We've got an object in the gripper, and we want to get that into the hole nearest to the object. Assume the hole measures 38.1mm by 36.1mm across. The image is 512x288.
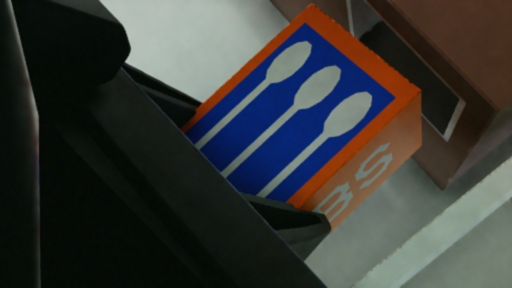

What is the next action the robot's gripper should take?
Tilt the object's back end 4° up in the image and 4° away from the camera, pivoting on its leading end. Roll it 9° clockwise, as seen from its back end. Shift the object 2.7 mm down in the image and 1.8 mm away from the camera. Then slide it straight in.
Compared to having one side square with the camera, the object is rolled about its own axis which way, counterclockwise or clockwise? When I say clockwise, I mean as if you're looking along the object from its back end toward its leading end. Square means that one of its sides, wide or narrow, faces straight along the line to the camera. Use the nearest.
Counterclockwise
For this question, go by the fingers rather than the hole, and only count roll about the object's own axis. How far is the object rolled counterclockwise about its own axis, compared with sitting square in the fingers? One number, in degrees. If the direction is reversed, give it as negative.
1
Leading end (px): [369, 76]
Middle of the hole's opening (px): [399, 66]
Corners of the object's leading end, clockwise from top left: [311, 1], [422, 90], [422, 144], [331, 66]
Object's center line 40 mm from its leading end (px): [256, 183]
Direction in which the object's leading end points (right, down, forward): [0.73, -0.68, 0.06]
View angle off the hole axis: 76°
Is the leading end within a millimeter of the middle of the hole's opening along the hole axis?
No
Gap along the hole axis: 8.0 mm
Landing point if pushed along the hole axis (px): [394, 57]
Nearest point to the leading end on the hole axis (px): [375, 85]
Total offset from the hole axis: 3.2 mm
